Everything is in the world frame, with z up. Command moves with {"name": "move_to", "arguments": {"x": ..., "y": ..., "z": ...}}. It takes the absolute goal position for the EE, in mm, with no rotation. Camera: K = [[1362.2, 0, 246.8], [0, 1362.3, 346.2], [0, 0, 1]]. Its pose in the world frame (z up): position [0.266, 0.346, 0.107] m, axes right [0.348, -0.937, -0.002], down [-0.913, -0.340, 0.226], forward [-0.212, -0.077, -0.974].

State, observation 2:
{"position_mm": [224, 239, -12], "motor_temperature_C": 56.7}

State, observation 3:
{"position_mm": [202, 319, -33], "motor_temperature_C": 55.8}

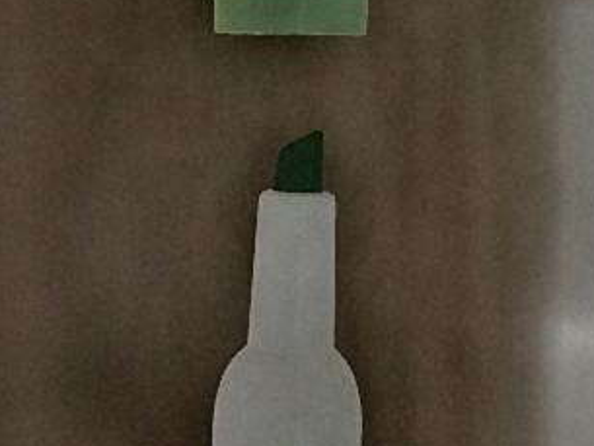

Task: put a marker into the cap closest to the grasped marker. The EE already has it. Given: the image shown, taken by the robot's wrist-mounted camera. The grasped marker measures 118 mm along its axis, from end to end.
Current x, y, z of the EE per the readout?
[202, 319, -33]
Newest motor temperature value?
55.8 C
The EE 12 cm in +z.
{"name": "move_to", "arguments": {"x": 202, "y": 319, "z": 87}}
